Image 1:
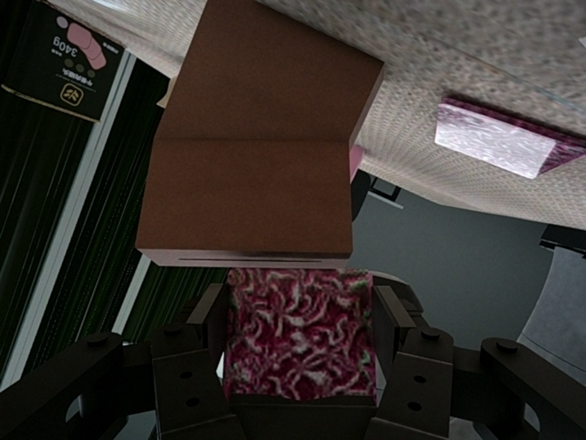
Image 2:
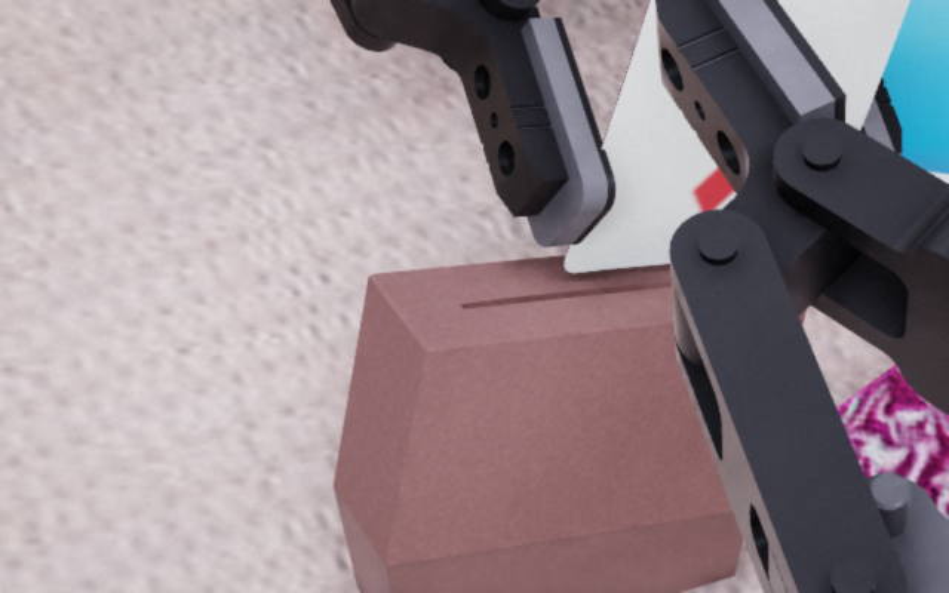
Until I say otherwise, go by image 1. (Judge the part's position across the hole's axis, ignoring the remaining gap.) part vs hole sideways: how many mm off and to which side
20.2 mm, right
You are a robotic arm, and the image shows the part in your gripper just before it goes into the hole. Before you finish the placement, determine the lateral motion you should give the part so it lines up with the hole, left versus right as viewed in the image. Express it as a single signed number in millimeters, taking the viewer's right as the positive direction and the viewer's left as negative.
-20.2 mm
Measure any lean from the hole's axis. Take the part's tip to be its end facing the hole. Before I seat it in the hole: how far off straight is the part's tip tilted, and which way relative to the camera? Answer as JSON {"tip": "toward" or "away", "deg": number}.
{"tip": "toward", "deg": 7.4}
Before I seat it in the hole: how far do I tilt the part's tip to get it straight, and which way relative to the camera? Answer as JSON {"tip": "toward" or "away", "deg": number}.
{"tip": "away", "deg": 7.4}
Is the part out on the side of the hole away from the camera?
No
